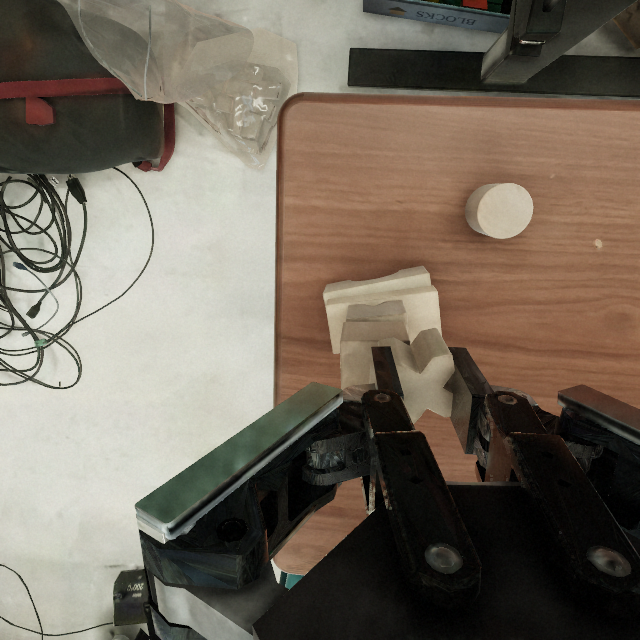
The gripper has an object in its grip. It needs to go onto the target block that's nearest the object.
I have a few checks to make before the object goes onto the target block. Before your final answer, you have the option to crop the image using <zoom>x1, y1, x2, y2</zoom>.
<zoom>300, 230, 530, 460</zoom>
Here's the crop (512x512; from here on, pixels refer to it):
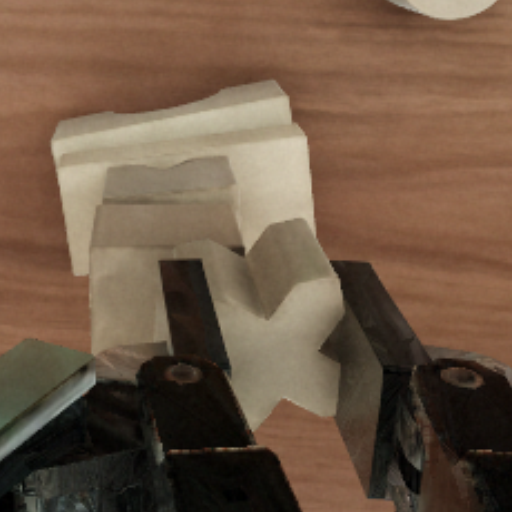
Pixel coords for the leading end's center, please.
[251, 291]
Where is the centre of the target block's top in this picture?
[167, 319]
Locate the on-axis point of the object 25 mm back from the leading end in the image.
[275, 359]
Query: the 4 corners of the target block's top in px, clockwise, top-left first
[87, 246], [247, 245], [244, 389], [91, 388]
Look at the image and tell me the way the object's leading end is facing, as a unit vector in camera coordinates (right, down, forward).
[0.05, -0.34, 0.94]
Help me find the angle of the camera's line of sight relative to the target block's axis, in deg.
22 degrees
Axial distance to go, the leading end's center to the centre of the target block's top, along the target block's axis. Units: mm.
7.2 mm
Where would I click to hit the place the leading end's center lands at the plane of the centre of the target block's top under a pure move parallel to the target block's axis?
[247, 277]
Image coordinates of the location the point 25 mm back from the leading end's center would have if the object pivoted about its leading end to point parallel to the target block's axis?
[267, 348]
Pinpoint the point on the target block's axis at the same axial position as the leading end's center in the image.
[167, 333]
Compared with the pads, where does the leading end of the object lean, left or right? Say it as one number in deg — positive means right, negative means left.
0
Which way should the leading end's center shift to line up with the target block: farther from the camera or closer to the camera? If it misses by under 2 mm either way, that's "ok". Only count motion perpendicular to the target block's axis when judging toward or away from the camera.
Farther
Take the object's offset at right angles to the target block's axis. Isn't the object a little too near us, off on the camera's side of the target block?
Yes
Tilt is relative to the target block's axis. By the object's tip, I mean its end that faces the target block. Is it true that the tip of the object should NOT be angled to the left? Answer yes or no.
yes
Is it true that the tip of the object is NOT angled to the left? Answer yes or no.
no
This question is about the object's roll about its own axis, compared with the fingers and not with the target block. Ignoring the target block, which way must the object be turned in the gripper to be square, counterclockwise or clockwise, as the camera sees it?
It must be turned clockwise in the gripper.
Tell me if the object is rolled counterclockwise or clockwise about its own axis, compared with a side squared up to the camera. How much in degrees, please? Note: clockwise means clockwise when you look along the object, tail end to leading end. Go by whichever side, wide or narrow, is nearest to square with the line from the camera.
Clockwise, 6 degrees
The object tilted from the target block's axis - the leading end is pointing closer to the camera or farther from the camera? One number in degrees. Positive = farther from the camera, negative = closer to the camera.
-5
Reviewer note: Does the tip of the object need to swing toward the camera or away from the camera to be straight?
The tip needs to swing 5° away from the camera.
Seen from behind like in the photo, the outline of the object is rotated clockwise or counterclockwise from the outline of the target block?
counterclockwise
